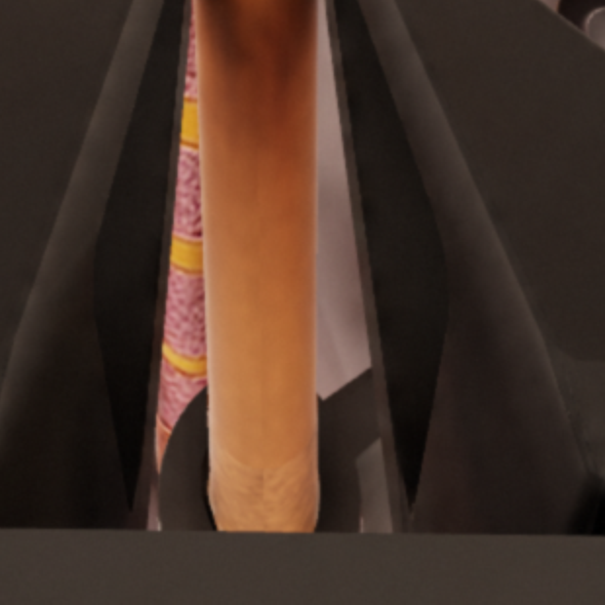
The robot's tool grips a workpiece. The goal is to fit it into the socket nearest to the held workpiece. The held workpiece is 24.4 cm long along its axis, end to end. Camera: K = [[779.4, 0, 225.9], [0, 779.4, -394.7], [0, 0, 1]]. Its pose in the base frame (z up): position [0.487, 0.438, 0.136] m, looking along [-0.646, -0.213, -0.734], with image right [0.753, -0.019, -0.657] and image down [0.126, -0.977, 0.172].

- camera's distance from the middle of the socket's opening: 20.4 cm
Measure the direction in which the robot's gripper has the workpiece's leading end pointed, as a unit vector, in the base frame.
[-0.01, -1.00, -0.01]
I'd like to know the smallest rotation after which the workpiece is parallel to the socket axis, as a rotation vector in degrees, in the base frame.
[-1, 0, 0]
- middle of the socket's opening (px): [259, 484]
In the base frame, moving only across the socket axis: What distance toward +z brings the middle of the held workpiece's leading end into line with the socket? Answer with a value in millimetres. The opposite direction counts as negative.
-1.1
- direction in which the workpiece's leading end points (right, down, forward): [0.02, 0.97, 0.23]
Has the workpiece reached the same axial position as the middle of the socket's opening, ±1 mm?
yes
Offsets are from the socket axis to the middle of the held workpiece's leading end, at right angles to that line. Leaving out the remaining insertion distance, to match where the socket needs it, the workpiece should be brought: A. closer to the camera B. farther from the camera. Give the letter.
B
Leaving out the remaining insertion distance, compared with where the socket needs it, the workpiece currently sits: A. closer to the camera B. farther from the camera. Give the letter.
A
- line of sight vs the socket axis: 29°
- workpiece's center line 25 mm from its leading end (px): [262, 388]
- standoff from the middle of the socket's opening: 0.6 mm
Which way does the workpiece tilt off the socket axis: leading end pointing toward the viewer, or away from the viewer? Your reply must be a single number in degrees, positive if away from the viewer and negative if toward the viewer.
+1
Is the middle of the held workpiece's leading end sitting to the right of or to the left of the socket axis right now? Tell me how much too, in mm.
0.8 mm right
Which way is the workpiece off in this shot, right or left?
It's off to the right.
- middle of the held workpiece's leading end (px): [263, 497]
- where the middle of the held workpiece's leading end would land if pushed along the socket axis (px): [263, 500]
